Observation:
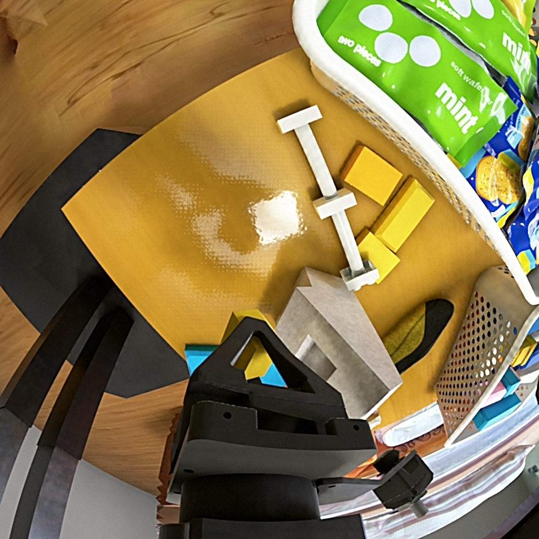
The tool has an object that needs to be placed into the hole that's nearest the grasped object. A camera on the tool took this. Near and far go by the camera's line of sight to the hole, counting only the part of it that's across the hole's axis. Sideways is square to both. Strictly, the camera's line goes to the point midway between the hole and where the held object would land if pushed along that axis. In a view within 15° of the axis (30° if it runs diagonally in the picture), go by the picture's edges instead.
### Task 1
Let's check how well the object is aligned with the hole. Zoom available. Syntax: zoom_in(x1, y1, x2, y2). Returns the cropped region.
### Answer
zoom_in(200, 240, 390, 430)
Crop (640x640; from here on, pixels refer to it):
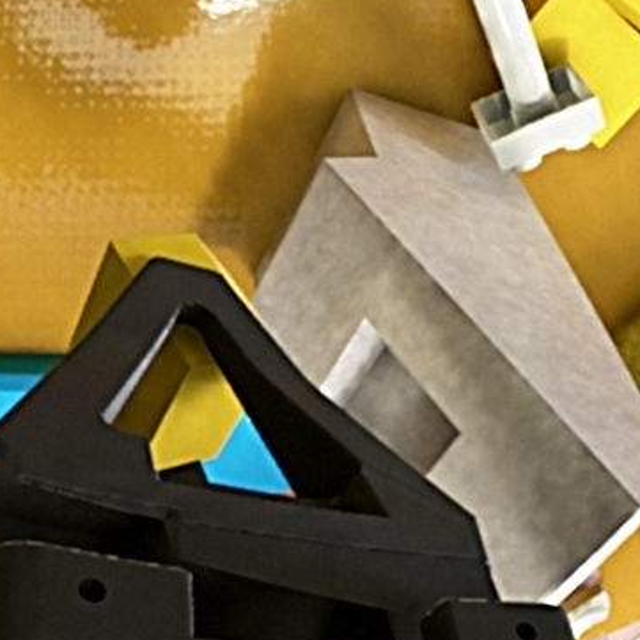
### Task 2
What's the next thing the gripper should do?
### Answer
Move the object 24 mm down in the image and 2 mm toward the camera. Then slide it straight in.
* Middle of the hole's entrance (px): (374, 425)
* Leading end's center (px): (223, 344)
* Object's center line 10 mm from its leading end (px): (183, 350)
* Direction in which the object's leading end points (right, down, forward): [0.79, 0.02, 0.61]
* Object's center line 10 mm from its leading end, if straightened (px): (182, 350)
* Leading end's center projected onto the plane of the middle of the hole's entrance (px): (344, 323)
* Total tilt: 0°
